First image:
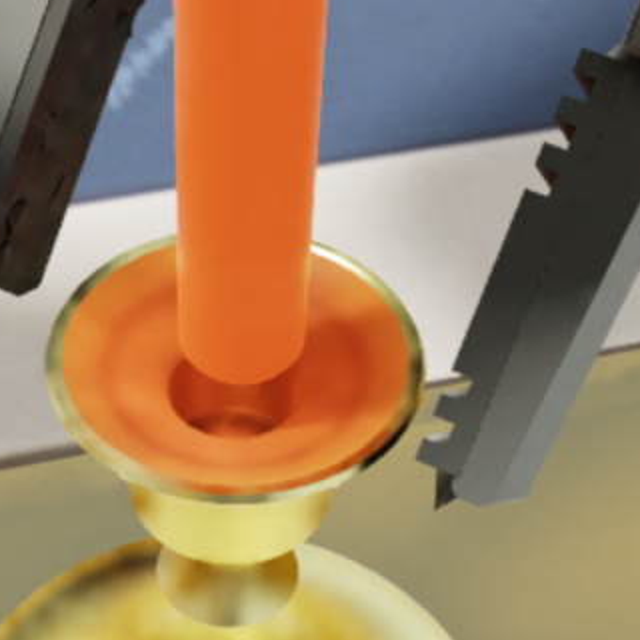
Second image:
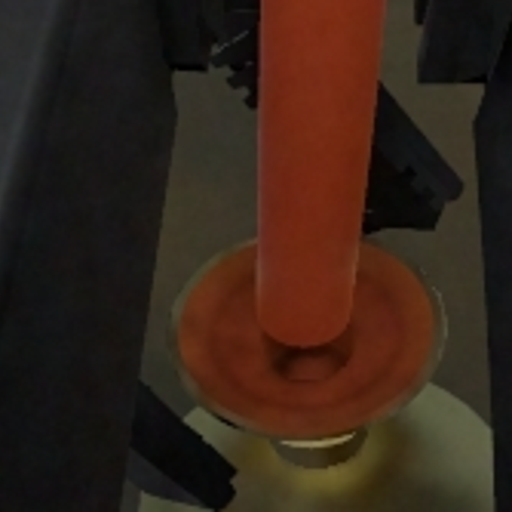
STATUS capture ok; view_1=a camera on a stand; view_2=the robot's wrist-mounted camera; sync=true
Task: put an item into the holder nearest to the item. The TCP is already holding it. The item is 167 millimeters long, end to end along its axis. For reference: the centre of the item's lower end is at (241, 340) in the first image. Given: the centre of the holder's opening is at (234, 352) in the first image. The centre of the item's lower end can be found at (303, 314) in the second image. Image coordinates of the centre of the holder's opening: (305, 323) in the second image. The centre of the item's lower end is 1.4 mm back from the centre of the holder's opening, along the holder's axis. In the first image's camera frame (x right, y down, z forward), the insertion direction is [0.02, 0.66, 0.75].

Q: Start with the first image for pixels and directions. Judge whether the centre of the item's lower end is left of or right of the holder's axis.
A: Right

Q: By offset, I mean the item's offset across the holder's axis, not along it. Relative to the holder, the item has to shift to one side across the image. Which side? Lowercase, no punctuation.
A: left

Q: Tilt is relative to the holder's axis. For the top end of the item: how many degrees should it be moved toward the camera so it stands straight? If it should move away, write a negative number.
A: -5°

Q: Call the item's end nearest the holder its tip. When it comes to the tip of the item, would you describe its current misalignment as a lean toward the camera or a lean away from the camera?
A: Away
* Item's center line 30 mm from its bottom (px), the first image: (248, 96)
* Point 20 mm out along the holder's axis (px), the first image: (239, 184)
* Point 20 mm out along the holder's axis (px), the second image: (294, 232)
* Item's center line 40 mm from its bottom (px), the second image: (317, 99)
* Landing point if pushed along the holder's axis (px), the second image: (303, 319)
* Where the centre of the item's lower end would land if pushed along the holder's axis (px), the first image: (241, 350)
